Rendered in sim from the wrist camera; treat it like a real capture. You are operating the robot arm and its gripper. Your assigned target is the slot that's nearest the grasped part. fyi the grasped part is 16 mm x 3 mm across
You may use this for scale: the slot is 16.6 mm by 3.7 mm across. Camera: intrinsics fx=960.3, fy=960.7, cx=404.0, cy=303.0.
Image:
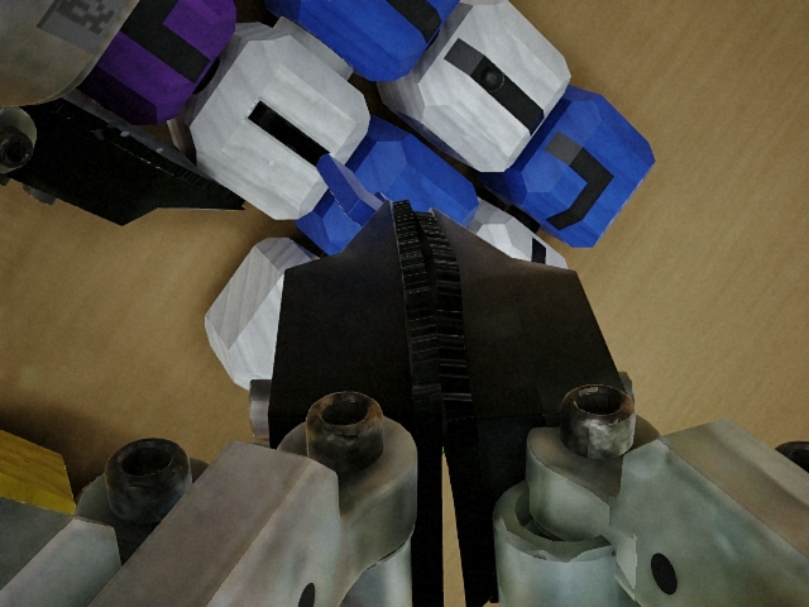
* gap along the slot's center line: 2.77 cm
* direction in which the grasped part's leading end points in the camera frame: [-0.29, -0.45, 0.84]
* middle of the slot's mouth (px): (290,136)
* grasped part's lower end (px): (354,182)
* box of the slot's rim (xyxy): [248, 100, 331, 170]

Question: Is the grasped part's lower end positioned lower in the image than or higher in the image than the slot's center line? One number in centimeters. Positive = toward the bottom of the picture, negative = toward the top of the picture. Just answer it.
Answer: 0.12

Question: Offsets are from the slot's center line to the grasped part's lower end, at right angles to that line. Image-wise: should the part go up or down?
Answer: Up

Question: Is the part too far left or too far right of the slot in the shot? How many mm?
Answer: Right, 1.0 mm

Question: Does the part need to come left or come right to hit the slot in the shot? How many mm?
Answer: Left, 1.0 mm
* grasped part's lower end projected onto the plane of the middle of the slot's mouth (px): (296,142)

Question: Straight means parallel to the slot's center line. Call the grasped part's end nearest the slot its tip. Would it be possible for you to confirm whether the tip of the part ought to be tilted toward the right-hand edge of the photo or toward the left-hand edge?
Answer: It ought to be tilted toward the left-hand edge.

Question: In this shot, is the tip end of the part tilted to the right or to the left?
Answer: It's tilted to the right.

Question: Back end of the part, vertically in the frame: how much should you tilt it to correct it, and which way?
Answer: 4.0°, up
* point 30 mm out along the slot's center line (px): (354,179)
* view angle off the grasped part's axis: 25.0°
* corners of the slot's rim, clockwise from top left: (261,100), (331,152), (319,170), (248,118)
